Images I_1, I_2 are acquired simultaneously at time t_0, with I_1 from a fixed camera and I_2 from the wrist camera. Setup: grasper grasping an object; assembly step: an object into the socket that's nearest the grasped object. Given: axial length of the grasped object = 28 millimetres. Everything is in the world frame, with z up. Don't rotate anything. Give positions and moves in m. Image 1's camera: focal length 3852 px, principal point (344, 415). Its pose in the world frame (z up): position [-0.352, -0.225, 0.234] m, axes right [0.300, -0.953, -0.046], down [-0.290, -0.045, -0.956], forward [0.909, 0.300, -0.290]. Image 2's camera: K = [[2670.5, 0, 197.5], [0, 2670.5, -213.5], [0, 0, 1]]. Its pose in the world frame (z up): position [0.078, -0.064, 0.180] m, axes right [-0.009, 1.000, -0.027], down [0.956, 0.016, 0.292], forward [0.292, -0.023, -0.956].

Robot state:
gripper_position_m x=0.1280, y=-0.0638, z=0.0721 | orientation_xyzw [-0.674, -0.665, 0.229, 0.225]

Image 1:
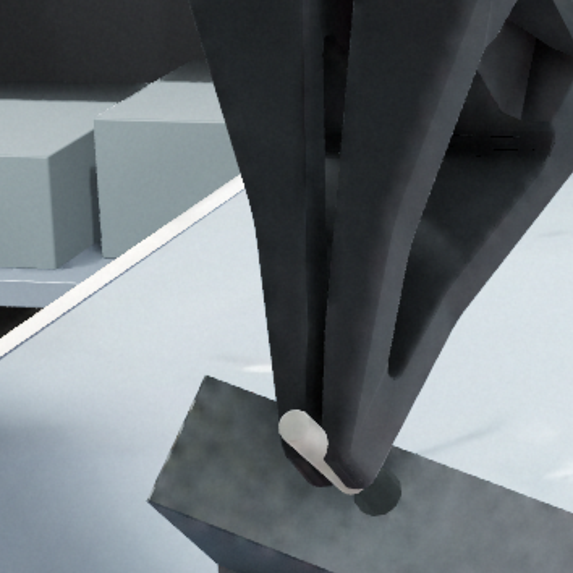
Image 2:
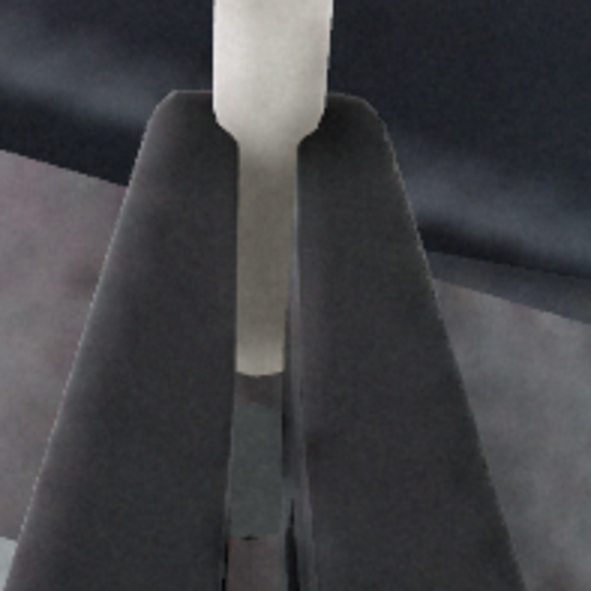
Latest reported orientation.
[-0.674, -0.665, 0.229, 0.225]

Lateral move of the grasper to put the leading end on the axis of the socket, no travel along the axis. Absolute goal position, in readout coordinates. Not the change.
x=0.1289, y=-0.0640, z=0.0734

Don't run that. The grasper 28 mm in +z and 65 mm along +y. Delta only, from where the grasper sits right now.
x=0.0000, y=0.0650, z=0.0280
